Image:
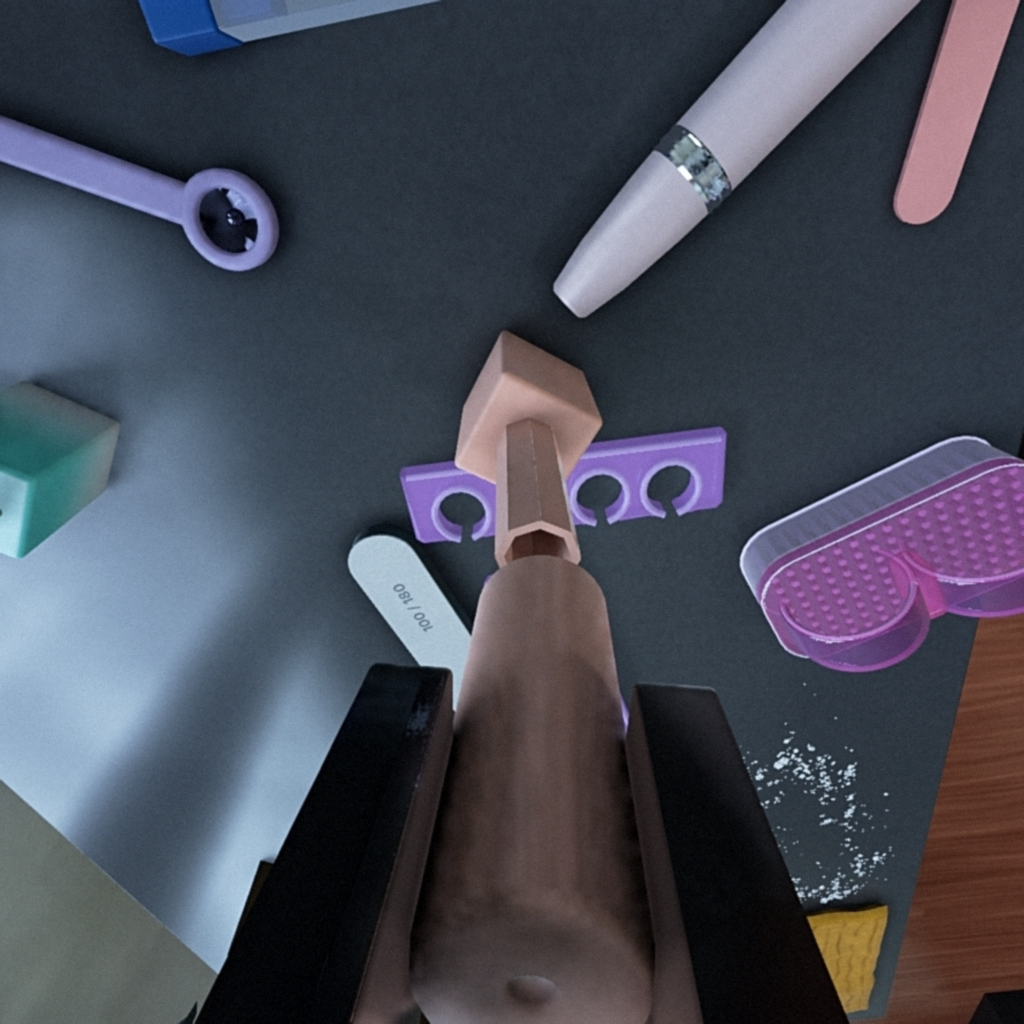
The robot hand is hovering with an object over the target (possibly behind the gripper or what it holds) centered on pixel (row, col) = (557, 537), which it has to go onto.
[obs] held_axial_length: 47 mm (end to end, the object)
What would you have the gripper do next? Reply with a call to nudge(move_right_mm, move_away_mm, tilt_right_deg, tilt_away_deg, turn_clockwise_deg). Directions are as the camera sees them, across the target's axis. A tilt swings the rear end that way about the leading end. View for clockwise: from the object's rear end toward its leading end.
nudge(0.2, 0.0, 3, 11, 0)
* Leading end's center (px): (541, 613)

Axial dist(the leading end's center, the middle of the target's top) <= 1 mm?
No
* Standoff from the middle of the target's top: 13.5 mm
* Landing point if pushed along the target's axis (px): (536, 557)
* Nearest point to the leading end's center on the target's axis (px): (542, 613)
